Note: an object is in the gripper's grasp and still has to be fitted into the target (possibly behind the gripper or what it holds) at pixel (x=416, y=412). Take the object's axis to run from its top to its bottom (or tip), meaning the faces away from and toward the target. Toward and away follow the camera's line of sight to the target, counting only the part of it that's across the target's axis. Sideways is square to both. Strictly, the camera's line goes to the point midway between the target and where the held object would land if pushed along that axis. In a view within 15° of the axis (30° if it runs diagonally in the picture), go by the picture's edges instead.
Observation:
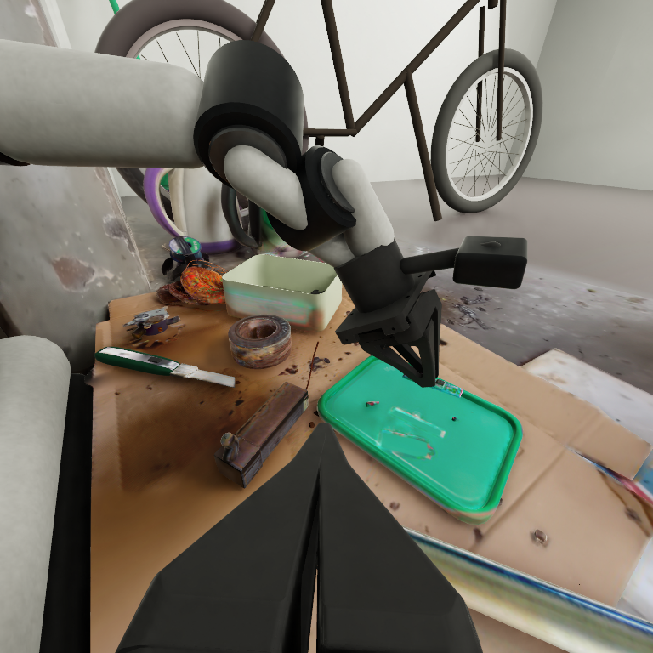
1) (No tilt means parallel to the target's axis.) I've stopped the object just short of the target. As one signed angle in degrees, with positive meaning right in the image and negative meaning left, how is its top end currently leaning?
-5°
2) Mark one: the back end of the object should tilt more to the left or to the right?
right
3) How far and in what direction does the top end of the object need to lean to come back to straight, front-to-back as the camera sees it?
4° away from the camera
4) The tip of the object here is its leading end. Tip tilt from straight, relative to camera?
4° away from the camera.
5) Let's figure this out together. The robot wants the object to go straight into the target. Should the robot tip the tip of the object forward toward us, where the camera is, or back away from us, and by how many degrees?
Forward toward us, 4 degrees.
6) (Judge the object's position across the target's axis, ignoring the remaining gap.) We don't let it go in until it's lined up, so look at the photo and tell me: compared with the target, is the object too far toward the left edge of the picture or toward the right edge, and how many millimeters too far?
Toward the right edge, 6.3 mm
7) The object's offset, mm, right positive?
6.3 mm
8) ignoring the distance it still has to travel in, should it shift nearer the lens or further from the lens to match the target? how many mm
further from the lens, 2.9 mm
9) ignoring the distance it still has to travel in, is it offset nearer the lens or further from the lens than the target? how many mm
nearer the lens, 2.9 mm
